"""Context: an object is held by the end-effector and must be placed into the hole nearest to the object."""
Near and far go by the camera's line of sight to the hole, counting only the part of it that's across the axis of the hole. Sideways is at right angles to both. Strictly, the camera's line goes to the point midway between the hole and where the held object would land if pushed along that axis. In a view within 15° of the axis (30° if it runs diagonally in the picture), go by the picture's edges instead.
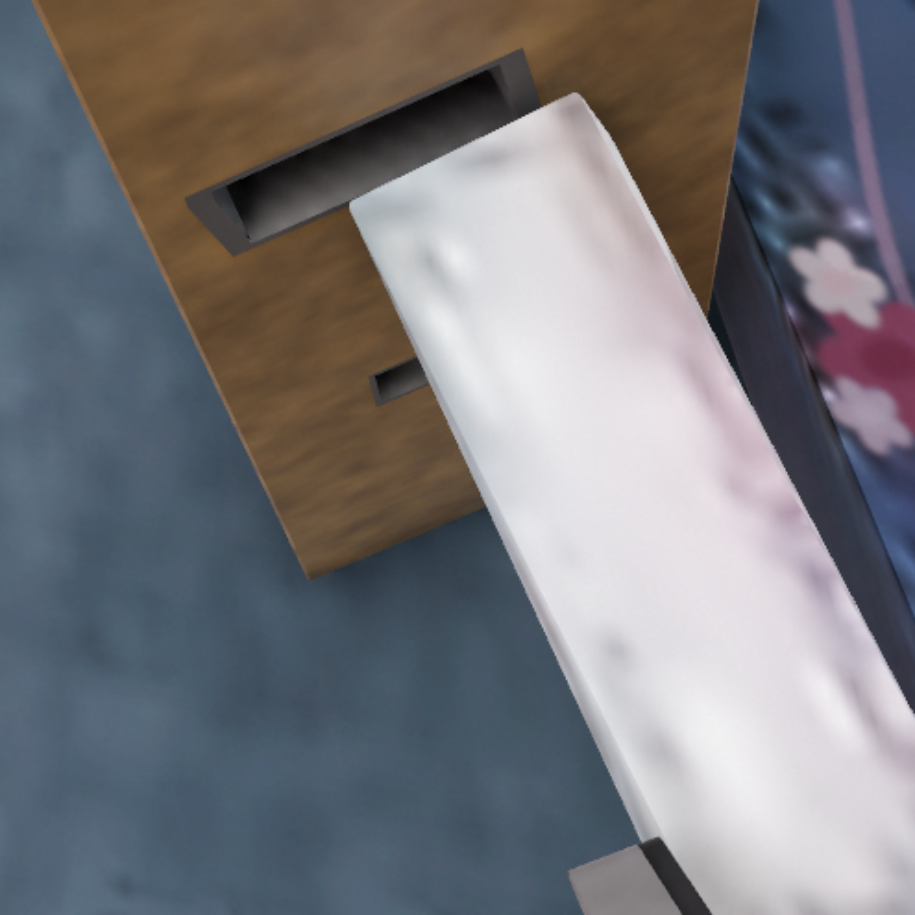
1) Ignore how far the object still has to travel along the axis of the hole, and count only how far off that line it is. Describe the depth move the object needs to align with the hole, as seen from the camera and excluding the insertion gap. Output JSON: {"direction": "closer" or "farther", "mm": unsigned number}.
{"direction": "closer", "mm": 5.4}

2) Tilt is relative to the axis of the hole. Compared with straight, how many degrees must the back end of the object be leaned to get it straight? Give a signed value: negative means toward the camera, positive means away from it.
-9°

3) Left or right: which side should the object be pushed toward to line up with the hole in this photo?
left
